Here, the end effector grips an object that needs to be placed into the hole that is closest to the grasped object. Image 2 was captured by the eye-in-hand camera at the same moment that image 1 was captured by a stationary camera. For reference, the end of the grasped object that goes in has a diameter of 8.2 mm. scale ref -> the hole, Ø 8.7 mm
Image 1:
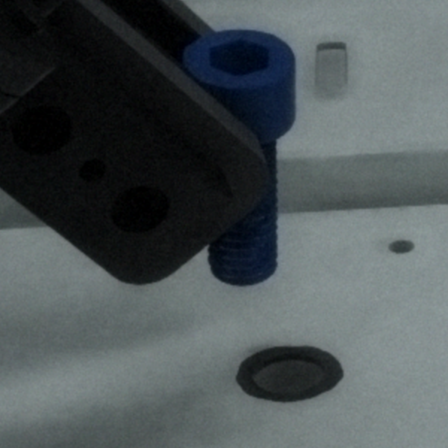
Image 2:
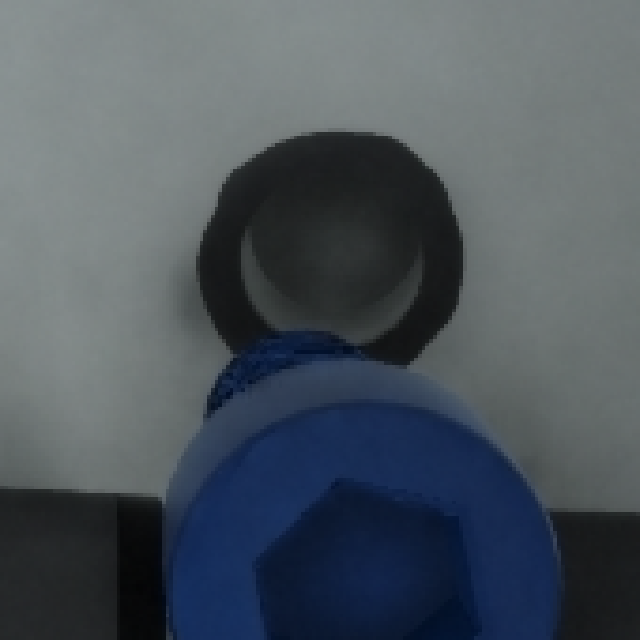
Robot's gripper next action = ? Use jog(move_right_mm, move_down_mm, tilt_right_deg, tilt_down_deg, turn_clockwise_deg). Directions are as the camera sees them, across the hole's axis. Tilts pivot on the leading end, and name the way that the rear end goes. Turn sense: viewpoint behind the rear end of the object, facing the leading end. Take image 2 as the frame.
jog(0.9, -4.3, -5, 3, 0)

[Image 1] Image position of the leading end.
[242, 266]

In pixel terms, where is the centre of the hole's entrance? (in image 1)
[289, 373]

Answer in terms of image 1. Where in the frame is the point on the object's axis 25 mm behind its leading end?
[239, 82]

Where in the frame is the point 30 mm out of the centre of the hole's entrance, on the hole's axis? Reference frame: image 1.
[270, 152]

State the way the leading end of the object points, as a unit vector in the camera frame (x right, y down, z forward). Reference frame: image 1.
[0.00, 0.75, 0.66]

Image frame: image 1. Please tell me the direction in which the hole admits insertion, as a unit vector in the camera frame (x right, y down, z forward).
[0.07, 0.80, 0.60]

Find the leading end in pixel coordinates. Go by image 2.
[298, 421]

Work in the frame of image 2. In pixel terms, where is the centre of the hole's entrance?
[331, 261]

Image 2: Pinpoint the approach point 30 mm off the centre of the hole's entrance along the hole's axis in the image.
[313, 402]

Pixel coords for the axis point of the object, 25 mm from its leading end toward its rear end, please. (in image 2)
[345, 565]

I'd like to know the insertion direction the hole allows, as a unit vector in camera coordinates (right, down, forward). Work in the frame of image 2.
[0.15, -0.23, 0.96]

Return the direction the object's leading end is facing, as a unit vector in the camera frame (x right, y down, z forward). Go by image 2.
[0.05, -0.19, 0.98]

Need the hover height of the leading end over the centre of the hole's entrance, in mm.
15.3 mm

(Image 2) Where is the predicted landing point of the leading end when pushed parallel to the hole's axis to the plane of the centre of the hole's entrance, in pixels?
[309, 348]

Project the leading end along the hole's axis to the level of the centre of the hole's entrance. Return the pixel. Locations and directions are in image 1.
[252, 376]

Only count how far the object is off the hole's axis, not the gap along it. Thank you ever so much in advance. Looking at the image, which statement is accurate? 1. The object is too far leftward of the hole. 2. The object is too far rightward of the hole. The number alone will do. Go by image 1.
1

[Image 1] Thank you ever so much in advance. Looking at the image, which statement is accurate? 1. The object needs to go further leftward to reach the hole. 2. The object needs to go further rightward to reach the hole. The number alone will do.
2
